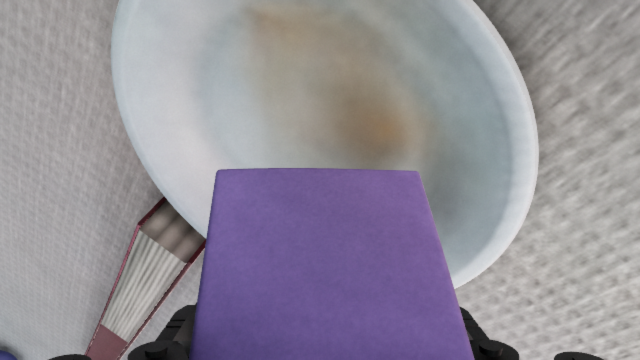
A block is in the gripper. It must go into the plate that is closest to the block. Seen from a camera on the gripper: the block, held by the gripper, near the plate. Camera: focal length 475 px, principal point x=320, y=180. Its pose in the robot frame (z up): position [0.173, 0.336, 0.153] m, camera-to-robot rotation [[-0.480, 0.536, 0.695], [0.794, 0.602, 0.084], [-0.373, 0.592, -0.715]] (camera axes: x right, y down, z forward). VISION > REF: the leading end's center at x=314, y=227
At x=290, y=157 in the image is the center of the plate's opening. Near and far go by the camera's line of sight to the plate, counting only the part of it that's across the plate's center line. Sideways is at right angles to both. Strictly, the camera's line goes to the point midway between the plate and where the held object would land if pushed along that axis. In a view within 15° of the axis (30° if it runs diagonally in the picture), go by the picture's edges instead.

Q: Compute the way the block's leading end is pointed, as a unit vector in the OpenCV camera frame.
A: [-0.03, -0.78, 0.63]
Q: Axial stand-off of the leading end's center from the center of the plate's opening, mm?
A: 21.9 mm
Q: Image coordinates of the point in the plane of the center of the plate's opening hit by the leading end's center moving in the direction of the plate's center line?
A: x=335, y=190
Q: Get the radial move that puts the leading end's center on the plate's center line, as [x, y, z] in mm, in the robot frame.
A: [0.0, -22.2, 0.0]
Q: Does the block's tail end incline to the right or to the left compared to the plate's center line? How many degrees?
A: right, 26°
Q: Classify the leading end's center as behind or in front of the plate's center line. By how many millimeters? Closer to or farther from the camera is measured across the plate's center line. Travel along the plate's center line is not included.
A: behind, 2.0 mm
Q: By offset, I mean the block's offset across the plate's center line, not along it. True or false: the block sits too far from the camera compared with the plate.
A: True
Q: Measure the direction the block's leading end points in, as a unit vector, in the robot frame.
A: [0.03, -0.44, -0.90]
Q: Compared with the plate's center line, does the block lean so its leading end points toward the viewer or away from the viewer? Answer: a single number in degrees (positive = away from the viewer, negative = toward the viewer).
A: -1
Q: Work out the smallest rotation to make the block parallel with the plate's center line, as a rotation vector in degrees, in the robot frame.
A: [26, 2, 0]
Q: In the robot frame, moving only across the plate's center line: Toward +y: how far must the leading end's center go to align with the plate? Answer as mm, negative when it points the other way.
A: -22.2
